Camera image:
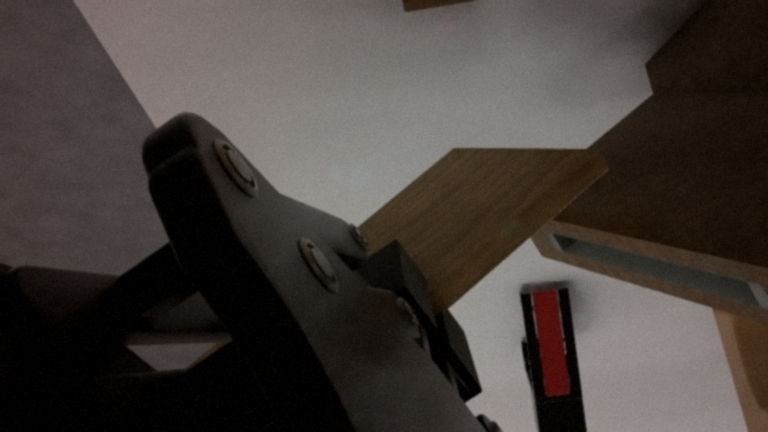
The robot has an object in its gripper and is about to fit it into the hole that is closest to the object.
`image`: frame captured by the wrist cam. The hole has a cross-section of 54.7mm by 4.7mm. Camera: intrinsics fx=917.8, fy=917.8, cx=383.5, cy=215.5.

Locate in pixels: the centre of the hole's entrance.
(640, 264)

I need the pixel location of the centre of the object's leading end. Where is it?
(520, 156)

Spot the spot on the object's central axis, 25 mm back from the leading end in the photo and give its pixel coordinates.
(416, 243)

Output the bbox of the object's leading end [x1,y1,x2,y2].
[454, 146, 609, 168]

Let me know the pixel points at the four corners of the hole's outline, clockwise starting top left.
(551, 233), (747, 282), (760, 306), (562, 251)

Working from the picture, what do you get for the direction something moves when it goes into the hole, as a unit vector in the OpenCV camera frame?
[0.77, -0.61, 0.21]

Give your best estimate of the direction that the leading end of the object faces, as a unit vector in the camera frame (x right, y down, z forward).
[0.75, -0.62, 0.21]

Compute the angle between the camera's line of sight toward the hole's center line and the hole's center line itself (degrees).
68°

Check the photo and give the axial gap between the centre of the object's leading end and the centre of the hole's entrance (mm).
2.5 mm

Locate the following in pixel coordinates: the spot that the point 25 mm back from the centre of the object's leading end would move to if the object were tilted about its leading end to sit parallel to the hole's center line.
(415, 241)

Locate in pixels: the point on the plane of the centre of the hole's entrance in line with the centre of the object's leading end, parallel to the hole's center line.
(530, 147)

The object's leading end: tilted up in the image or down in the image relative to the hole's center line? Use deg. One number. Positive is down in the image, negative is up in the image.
-1

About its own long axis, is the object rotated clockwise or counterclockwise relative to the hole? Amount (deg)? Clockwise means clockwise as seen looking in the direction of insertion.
counterclockwise, 3°

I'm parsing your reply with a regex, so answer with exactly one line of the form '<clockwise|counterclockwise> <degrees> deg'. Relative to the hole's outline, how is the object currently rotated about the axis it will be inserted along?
counterclockwise 3 deg

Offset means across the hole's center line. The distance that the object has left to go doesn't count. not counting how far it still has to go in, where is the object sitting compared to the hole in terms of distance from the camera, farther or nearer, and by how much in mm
farther, 2.4 mm
